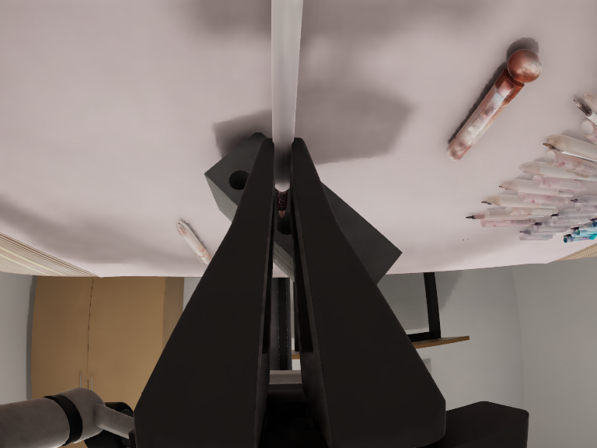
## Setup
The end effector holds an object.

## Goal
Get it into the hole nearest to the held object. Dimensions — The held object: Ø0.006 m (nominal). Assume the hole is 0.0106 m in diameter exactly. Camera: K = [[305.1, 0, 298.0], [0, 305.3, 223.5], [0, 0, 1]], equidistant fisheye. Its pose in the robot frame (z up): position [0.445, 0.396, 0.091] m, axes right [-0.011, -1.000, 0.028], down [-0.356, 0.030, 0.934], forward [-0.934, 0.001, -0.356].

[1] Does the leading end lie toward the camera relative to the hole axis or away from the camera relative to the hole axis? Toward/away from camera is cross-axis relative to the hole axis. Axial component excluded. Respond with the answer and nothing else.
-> toward
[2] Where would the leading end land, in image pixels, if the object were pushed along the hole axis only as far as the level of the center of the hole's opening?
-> (281, 227)
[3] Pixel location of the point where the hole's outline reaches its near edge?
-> (286, 234)
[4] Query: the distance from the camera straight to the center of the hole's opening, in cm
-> 13.4 cm
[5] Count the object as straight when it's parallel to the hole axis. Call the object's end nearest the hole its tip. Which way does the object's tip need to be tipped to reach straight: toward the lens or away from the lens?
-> Away from the lens, by 7°.
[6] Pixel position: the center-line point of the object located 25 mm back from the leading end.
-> (282, 180)
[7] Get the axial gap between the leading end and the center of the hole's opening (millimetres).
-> 12.1
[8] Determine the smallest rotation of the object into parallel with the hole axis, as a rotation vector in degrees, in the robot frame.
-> [0, -7, 0]
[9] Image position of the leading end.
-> (281, 217)
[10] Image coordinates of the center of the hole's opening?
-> (287, 223)
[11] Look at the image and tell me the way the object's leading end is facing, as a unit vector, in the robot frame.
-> [-0.99, 0.07, 0.12]
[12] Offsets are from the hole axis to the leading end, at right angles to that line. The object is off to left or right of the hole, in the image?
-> Left
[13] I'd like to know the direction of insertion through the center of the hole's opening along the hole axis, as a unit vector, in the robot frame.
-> [-1.00, 0.07, 0.00]
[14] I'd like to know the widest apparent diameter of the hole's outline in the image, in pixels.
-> 24
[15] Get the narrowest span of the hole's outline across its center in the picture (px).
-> 22
